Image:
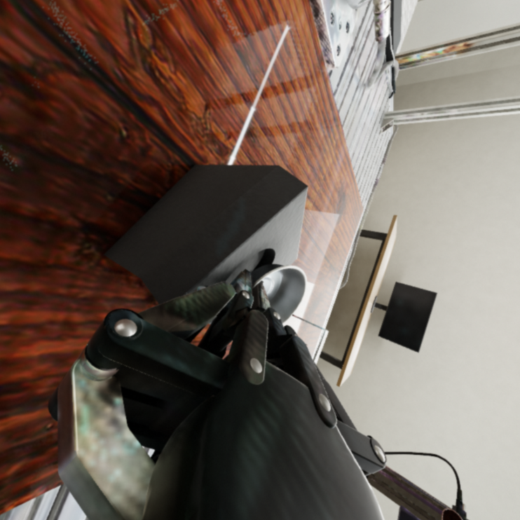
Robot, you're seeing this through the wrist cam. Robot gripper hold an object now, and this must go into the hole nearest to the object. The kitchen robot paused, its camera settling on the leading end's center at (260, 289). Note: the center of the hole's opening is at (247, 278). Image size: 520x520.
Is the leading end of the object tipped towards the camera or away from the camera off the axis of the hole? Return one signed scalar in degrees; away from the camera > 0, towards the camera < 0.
23

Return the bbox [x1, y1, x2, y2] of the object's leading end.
[233, 263, 283, 313]

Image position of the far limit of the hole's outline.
(255, 285)

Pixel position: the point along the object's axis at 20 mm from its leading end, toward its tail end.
(272, 303)

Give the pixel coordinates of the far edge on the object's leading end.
(271, 301)

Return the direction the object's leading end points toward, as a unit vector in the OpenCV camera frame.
[-0.55, -0.49, 0.68]

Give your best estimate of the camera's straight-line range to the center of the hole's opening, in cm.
19.1 cm

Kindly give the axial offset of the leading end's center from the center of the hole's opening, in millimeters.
12.4 mm

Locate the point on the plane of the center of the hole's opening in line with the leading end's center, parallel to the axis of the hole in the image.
(251, 280)
